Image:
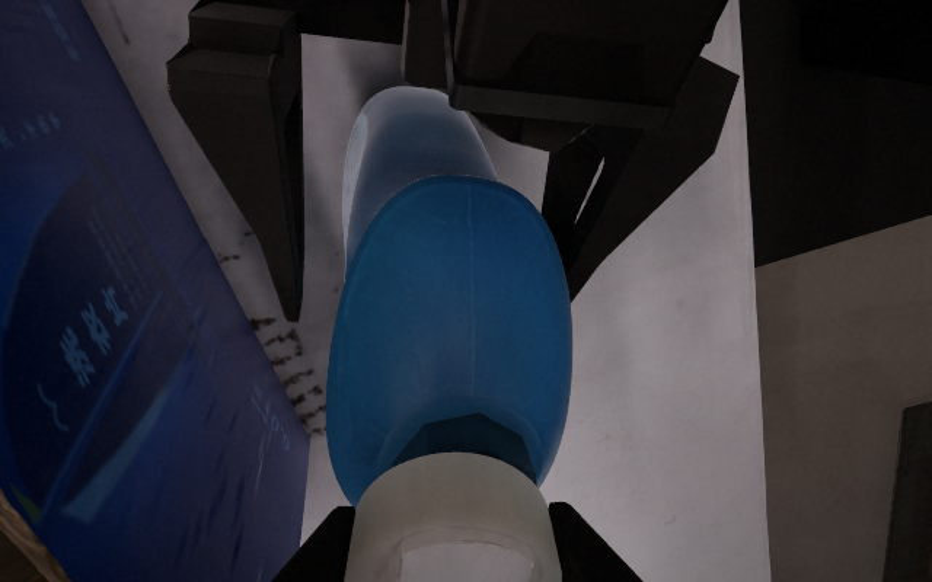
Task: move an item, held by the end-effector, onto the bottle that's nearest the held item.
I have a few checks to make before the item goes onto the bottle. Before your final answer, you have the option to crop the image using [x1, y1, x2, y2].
[280, 202, 660, 582]
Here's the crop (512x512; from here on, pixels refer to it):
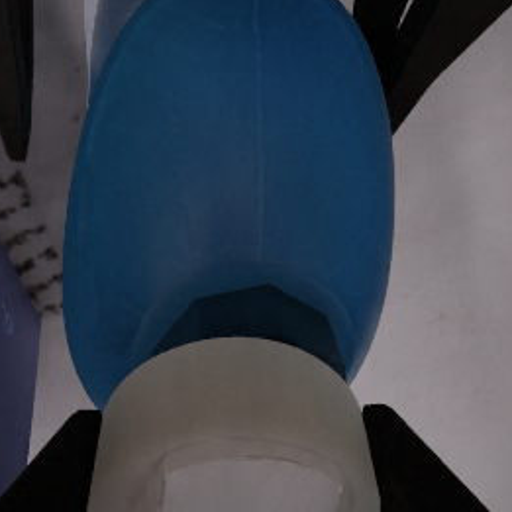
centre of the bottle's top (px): (256, 416)
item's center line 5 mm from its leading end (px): (232, 473)
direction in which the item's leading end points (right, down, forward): [-0.04, -0.45, 0.89]
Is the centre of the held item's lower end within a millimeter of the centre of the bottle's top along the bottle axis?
no
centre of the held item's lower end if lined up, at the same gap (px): (267, 465)
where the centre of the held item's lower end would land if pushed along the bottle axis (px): (223, 390)
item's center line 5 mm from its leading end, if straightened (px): (237, 472)
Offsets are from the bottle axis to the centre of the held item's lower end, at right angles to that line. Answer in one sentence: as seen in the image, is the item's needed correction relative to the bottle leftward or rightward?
Its needed correction is rightward.
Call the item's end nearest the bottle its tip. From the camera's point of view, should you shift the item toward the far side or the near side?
The far side
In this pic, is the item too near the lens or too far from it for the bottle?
Too near
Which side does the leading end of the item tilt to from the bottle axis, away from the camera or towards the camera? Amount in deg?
towards, 1°
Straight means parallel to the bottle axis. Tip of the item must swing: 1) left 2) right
1
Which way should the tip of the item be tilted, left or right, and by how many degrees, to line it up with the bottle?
Left, 6 degrees
